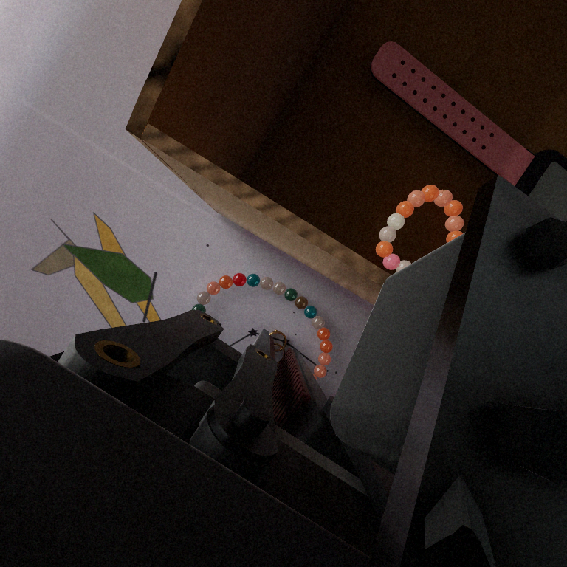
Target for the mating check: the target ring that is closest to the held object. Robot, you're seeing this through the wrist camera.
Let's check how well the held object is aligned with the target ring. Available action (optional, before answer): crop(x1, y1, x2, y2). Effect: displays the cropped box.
crop(210, 290, 310, 390)
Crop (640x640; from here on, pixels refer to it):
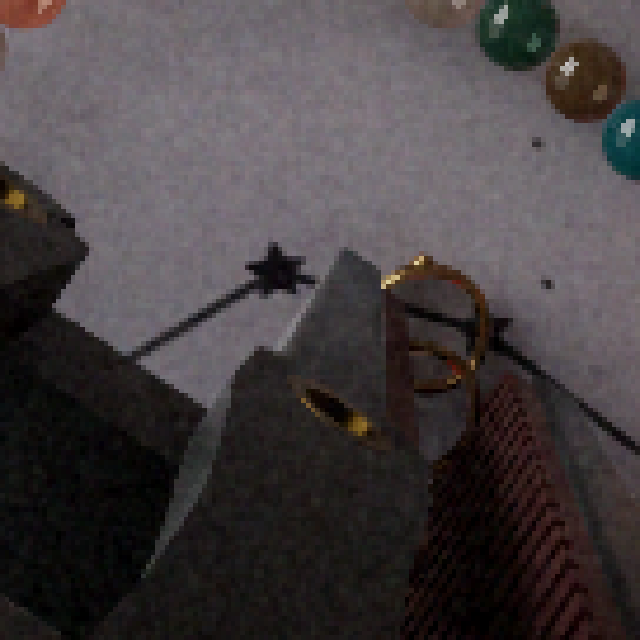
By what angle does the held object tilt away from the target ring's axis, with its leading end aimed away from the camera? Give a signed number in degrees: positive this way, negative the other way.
7
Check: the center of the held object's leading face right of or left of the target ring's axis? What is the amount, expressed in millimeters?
left, 2.1 mm
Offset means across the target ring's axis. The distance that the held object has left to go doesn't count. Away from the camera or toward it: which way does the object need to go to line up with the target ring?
toward
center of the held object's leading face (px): (416, 407)
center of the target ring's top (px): (426, 327)
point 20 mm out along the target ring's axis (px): (439, 400)
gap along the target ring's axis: 5.2 mm
